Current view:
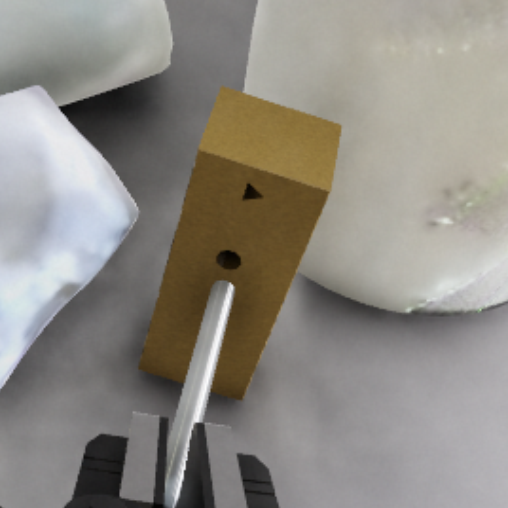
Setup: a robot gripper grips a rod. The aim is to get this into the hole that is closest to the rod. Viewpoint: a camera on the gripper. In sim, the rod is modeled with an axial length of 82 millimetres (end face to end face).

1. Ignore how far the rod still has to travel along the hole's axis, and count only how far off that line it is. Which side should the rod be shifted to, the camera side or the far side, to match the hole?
The camera side, 5 mm.
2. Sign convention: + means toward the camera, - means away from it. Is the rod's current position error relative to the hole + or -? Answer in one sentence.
The error is -.
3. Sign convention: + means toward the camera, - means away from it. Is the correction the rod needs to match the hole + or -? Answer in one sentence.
The correction is +.
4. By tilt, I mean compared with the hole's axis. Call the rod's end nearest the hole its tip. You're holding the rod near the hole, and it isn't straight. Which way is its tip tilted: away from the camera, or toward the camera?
away
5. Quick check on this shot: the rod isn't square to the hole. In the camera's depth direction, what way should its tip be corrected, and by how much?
Toward the camera, 1.6°
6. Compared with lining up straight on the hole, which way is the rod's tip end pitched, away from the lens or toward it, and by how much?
Away from the lens, 1.6°
